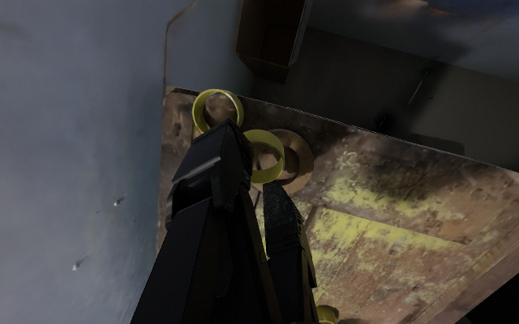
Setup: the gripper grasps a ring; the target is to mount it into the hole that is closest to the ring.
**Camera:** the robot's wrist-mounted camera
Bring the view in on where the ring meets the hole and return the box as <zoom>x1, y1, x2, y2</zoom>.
<zoom>190, 40, 340, 190</zoom>
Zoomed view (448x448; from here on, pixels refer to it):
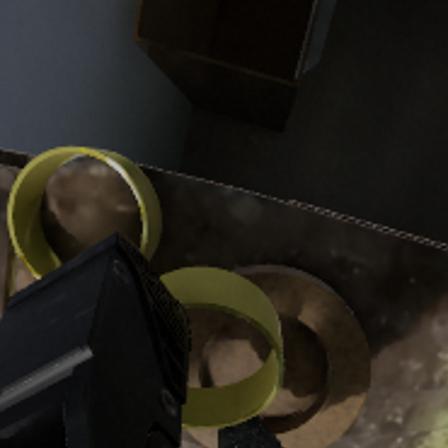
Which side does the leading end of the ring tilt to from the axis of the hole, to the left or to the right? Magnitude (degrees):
left, 4°
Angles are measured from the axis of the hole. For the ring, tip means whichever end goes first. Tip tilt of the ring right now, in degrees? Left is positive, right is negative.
+4°
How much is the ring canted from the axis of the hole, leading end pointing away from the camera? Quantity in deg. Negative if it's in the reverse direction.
-19
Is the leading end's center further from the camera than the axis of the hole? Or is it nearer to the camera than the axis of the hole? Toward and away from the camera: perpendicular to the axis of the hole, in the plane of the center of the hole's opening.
nearer
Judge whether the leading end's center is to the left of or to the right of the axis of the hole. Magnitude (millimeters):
left, 23.4 mm
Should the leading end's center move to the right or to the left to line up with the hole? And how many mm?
right, 23.4 mm
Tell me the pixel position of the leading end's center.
(204, 334)
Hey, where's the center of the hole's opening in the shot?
(264, 376)
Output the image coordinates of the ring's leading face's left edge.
(127, 328)
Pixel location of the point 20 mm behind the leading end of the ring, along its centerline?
(200, 373)
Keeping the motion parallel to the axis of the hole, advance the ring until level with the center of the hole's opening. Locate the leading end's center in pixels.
(210, 316)
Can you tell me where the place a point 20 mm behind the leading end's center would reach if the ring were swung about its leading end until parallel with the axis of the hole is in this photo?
(197, 354)
